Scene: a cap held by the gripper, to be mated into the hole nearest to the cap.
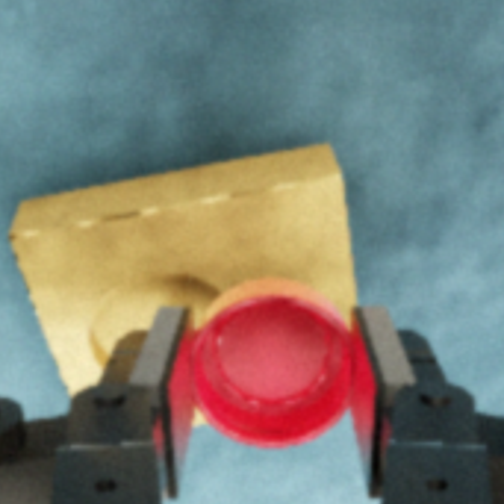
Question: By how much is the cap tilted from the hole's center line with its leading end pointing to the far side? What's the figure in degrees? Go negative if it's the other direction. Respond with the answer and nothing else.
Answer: 13
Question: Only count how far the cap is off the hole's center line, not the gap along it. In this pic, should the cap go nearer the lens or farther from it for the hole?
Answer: Farther
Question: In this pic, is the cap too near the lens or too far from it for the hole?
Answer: Too near
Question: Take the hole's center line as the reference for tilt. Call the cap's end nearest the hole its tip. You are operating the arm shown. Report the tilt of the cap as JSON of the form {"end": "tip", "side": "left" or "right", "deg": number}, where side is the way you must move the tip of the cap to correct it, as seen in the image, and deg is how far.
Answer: {"end": "tip", "side": "left", "deg": 5}
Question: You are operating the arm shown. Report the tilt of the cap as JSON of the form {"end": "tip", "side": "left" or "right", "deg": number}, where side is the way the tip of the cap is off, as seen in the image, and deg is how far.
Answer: {"end": "tip", "side": "right", "deg": 5}
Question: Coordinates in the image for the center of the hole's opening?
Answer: (165, 338)
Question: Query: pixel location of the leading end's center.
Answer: (272, 349)
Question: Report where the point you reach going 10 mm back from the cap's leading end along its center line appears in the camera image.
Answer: (273, 371)
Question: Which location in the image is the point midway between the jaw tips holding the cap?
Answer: (273, 364)
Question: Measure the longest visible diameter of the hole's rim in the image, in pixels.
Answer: 154
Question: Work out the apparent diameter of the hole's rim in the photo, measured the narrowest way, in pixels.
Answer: 123
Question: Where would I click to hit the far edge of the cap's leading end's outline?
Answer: (273, 417)
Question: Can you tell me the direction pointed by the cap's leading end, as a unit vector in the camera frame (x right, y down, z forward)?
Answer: [-0.04, -0.27, 0.96]
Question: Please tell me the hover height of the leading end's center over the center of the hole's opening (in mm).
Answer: 19
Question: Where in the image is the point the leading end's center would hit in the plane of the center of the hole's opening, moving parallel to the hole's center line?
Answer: (263, 296)
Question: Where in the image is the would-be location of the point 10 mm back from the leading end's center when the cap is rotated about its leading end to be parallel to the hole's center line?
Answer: (277, 380)
